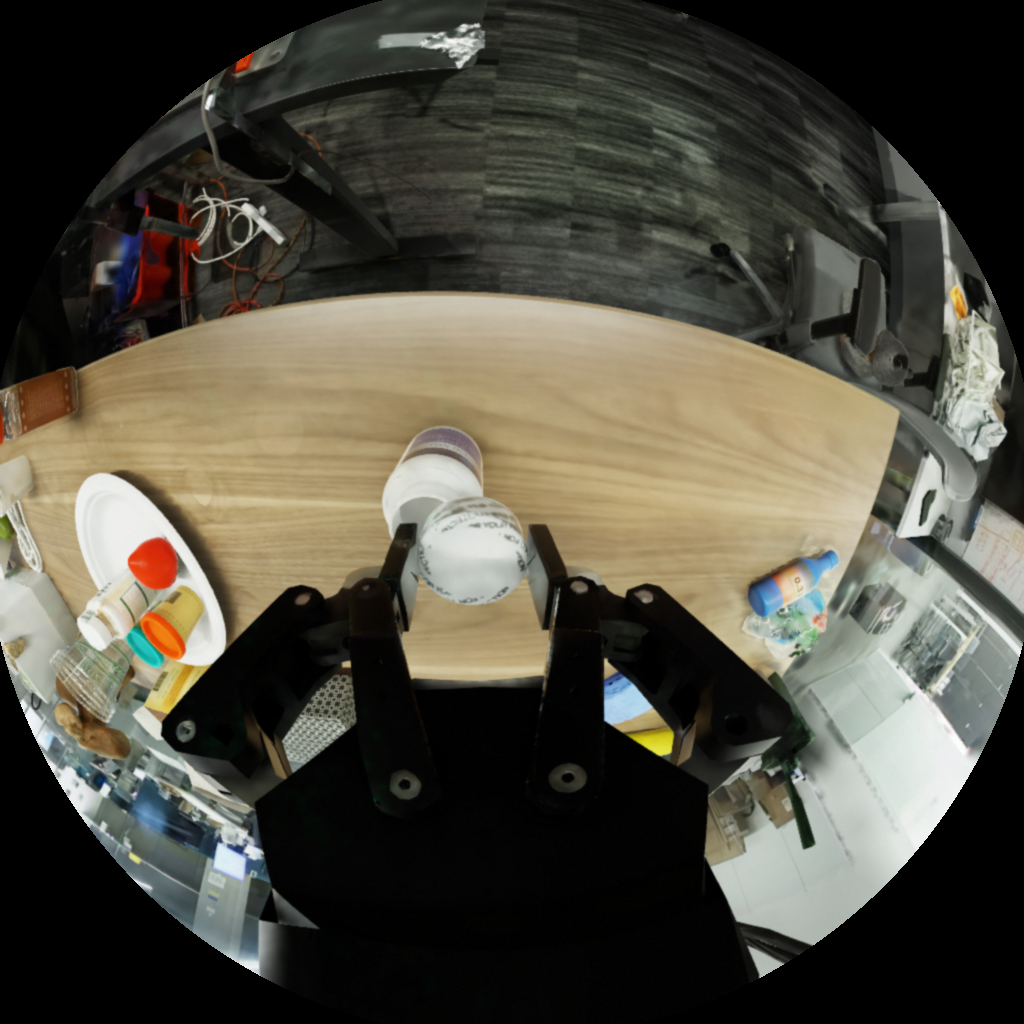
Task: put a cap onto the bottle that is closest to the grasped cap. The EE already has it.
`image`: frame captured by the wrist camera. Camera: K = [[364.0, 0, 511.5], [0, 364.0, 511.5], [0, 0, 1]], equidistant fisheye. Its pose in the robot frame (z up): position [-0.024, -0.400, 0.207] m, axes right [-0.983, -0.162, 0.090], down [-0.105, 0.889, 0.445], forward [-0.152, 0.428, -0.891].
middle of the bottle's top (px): (426,529)
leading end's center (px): (472,539)
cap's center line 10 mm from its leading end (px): (472,553)
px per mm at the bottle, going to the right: 2.5
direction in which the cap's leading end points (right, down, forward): [-0.10, -0.45, 0.89]
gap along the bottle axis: 2.9 mm
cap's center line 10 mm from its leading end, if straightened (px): (472,553)
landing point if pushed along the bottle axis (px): (472,535)
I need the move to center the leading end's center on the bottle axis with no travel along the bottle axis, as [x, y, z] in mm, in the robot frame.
[18.3, -0.6, 0.0]
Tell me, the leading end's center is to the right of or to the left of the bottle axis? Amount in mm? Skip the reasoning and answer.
right, 18.3 mm
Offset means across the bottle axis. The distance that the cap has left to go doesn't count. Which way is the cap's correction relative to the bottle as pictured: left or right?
Left
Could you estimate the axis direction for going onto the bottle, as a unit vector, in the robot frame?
[0.00, 0.00, -1.00]
